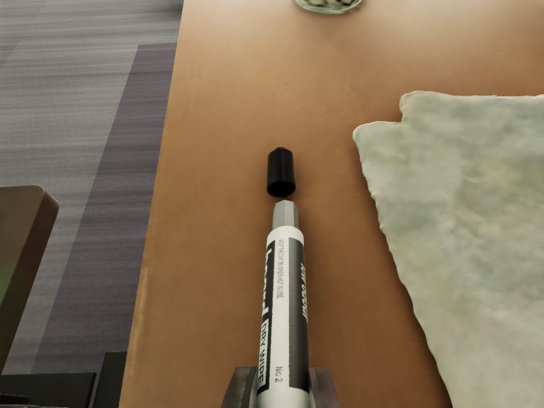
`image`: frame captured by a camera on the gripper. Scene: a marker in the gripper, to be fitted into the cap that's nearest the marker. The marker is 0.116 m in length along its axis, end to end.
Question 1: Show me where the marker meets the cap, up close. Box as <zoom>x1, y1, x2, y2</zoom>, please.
<zoom>240, 160, 370, 290</zoom>
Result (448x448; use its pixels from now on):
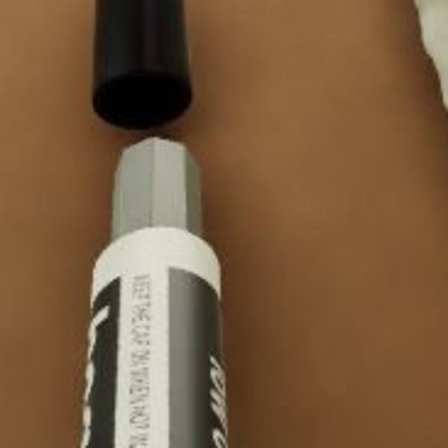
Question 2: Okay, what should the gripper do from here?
Tilt the marker's tail end 21° away from the camera, pivoting on its leading end. Move the marker 2 mm left. Then slide it straight in.
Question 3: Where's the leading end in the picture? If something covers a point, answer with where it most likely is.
(157, 171)
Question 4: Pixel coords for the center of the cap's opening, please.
(142, 100)
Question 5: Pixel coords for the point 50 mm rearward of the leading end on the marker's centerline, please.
(154, 408)
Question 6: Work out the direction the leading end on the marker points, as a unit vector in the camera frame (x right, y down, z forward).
[0.04, -0.59, 0.81]
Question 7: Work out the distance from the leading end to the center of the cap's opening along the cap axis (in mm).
14 mm
